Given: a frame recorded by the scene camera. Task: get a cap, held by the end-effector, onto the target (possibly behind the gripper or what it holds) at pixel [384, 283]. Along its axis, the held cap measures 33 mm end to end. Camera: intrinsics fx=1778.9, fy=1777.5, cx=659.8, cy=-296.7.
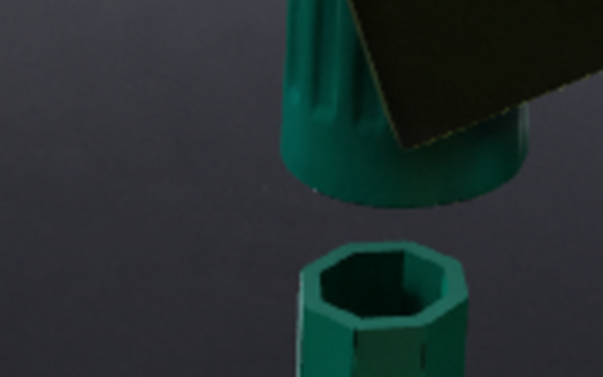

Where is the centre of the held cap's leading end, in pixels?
(407, 148)

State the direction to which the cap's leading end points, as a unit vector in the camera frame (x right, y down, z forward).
[-0.06, 0.97, 0.24]

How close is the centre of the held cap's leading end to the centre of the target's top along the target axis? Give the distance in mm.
14.2 mm

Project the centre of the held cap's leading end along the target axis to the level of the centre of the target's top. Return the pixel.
(398, 331)

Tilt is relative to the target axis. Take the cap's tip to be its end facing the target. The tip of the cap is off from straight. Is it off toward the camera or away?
away

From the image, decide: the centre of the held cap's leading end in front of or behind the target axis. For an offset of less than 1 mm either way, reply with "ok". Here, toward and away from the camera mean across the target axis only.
In front

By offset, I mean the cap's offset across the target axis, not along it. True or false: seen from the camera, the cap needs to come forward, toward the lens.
False
